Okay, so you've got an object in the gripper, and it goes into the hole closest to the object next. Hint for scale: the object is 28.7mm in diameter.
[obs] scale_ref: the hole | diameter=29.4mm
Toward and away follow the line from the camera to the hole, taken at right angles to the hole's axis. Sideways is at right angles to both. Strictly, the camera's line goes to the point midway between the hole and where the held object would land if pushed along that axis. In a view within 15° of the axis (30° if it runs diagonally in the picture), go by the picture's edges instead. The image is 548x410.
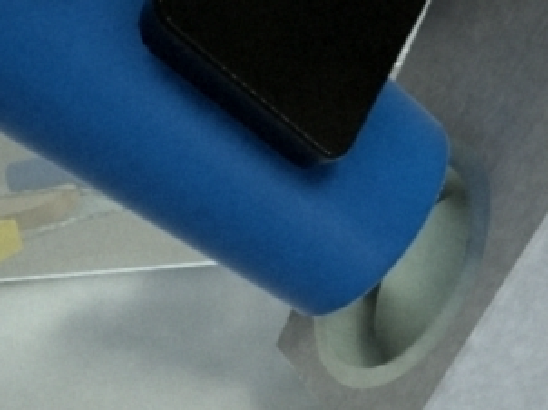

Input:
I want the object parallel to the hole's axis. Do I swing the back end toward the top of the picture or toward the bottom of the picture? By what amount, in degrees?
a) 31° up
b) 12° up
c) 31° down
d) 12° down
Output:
d
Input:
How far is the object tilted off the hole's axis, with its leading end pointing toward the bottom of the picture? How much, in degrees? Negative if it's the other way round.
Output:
12
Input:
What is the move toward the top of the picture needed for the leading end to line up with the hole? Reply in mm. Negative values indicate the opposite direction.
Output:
-4
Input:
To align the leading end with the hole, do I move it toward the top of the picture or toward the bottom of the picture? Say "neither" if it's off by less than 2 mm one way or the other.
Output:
Down
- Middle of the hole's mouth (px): (384, 268)
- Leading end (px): (362, 224)
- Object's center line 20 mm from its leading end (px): (245, 139)
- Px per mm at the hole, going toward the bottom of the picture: 7.5
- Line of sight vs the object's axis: 63°
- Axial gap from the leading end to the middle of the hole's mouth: 6 mm
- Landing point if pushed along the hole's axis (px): (395, 237)
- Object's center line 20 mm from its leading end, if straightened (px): (233, 175)
